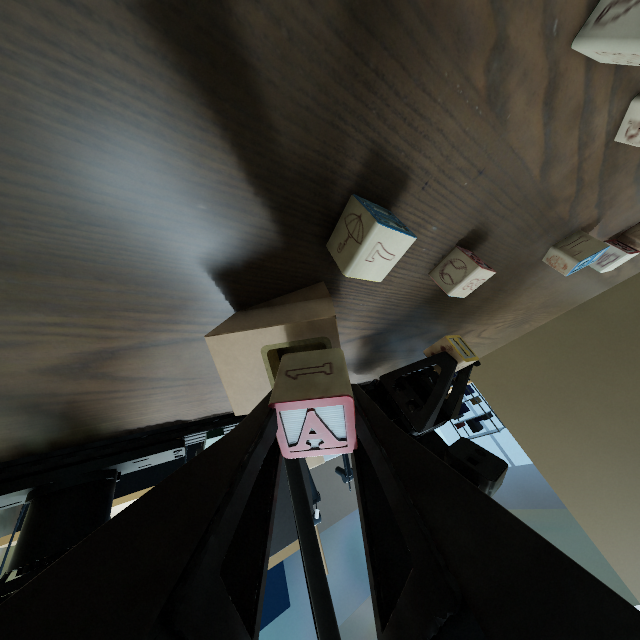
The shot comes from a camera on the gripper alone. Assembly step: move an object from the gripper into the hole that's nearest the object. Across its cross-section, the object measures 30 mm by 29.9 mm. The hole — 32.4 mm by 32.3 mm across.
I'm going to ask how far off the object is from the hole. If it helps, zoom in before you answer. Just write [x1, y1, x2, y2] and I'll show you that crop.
[230, 280, 400, 450]
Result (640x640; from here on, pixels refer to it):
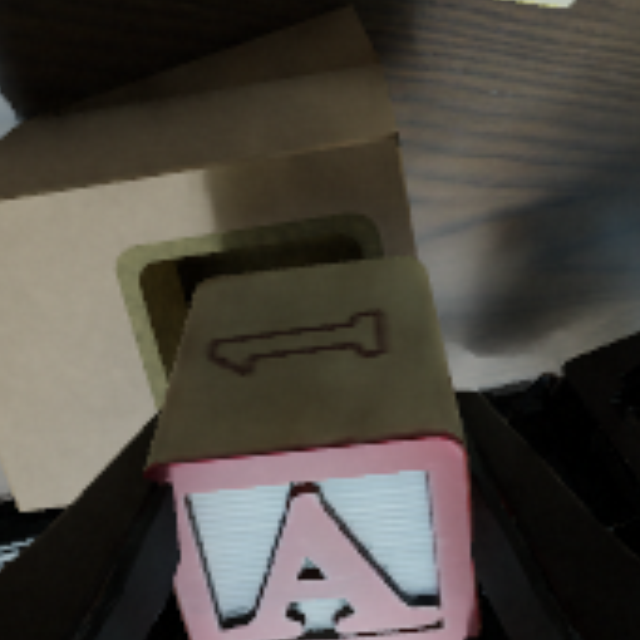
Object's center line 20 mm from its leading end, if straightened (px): (319, 470)
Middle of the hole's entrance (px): (267, 345)
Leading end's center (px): (322, 360)
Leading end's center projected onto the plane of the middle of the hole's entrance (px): (324, 320)
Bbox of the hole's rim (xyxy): [133, 230, 392, 448]
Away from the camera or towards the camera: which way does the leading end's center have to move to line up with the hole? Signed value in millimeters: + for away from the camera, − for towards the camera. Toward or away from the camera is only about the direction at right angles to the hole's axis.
5.0
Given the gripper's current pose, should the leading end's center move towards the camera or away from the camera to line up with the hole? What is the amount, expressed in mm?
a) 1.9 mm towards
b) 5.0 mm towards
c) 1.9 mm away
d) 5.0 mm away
d
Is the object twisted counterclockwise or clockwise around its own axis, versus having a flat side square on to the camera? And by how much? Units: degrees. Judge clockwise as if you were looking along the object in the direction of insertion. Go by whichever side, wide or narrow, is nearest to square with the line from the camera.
8° counterclockwise
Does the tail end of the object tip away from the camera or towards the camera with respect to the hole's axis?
Away
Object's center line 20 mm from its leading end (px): (321, 480)
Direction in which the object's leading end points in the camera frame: [-0.01, -0.40, 0.92]
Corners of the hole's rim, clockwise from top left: (133, 264), (358, 230), (392, 419), (186, 448)
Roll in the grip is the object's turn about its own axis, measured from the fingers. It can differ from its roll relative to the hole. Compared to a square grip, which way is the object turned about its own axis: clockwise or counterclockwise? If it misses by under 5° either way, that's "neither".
Counterclockwise
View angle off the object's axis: 39°
